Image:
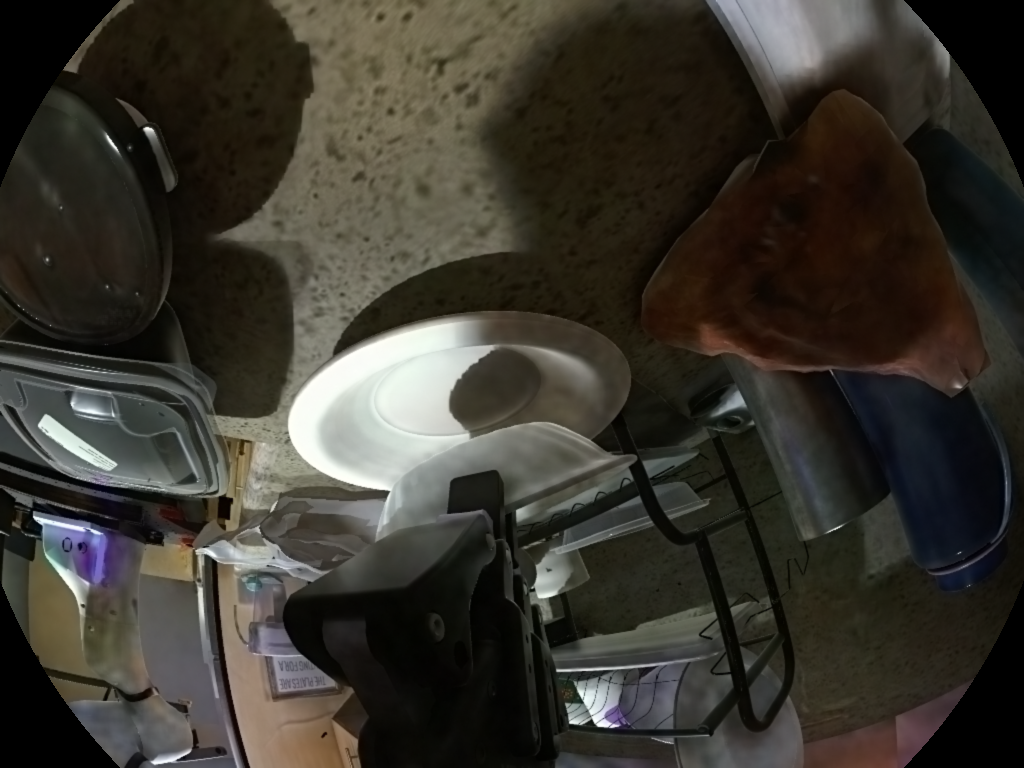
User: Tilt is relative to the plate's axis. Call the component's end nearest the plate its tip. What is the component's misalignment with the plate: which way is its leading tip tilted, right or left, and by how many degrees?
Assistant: Left, 11 degrees
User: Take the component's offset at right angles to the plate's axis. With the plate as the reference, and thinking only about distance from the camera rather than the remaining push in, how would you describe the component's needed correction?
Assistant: Further from the camera
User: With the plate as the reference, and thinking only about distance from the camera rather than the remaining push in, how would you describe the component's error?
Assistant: Closer to the camera than the target
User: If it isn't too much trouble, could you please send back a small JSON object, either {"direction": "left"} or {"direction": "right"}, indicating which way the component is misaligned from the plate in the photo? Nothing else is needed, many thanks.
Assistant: {"direction": "right"}
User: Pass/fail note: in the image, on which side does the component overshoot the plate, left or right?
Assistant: Right
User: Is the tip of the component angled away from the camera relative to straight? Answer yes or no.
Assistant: no
